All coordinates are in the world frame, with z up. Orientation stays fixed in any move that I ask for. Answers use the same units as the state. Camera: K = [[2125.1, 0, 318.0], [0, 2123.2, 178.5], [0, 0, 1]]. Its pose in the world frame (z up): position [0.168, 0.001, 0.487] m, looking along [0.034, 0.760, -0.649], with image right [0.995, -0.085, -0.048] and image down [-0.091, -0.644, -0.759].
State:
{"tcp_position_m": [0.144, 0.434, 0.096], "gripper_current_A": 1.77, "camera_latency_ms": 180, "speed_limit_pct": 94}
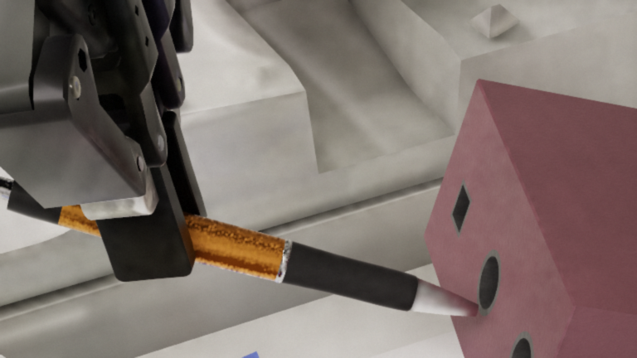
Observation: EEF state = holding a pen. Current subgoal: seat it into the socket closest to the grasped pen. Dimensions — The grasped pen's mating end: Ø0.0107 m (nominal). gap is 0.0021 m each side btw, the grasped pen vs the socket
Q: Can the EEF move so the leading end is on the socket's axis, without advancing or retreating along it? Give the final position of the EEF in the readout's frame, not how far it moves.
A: [0.145, 0.443, 0.099]
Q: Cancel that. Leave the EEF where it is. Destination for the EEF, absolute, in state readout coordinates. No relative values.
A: [0.144, 0.434, 0.096]
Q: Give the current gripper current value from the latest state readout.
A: 1.77 A
